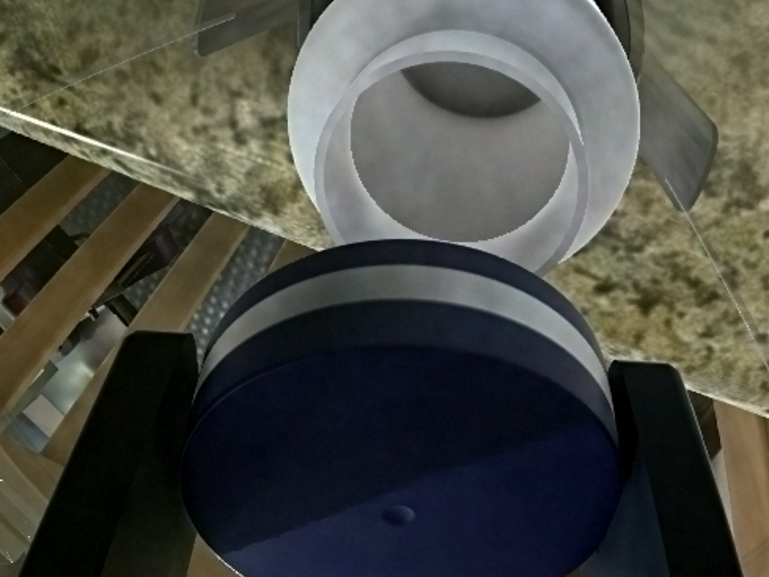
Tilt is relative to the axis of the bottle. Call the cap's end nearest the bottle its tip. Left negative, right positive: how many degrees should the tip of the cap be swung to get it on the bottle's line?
7°
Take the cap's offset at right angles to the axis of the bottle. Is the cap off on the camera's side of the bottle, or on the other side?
the other side
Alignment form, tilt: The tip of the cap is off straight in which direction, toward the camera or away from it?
The tip is off straight by 4° toward the camera.
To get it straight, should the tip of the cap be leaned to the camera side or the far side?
Lean it 4° to the far side.
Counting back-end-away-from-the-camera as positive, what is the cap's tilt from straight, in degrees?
4 degrees
